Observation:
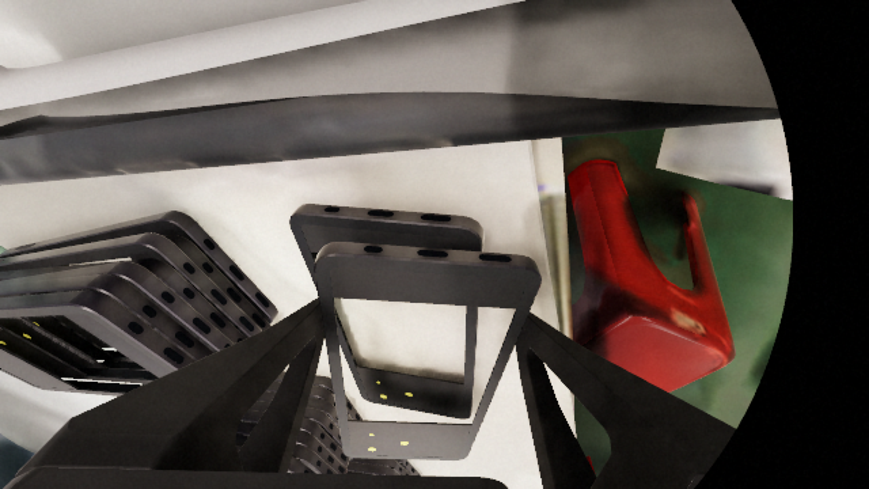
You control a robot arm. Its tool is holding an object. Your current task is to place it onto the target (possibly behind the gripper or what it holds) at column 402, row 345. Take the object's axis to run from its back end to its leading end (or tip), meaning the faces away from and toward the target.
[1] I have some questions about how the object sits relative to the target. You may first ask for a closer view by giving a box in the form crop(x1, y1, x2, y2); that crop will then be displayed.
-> crop(210, 29, 670, 489)
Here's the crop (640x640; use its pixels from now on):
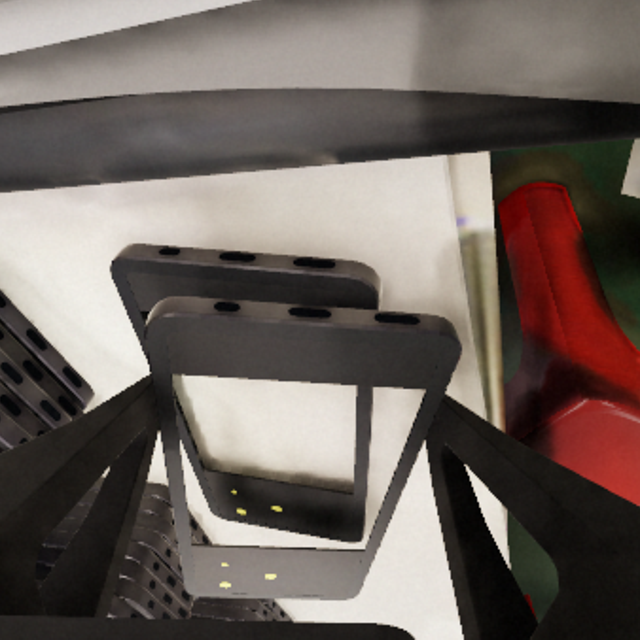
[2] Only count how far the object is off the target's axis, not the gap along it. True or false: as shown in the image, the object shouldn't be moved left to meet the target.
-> False
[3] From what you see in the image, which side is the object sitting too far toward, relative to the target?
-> The right
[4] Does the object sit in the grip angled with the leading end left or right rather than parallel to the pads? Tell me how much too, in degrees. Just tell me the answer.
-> 0 degrees
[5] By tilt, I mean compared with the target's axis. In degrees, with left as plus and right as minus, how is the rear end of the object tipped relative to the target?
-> -11°
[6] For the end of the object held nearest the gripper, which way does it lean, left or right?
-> right
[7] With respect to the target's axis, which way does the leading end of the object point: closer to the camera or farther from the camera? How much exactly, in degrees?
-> farther, 6 degrees
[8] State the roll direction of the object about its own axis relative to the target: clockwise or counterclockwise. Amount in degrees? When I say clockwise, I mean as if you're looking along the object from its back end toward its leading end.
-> clockwise, 8 degrees
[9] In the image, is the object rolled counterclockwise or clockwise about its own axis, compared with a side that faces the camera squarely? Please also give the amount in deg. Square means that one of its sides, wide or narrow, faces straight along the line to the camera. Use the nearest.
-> clockwise, 3 degrees
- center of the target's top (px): [267, 440]
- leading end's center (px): [285, 486]
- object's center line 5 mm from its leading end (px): [285, 500]
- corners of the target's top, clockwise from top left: [98, 253], [383, 277], [363, 546], [211, 518]
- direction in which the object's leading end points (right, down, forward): [-0.01, -0.62, 0.78]
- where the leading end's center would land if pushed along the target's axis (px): [295, 446]
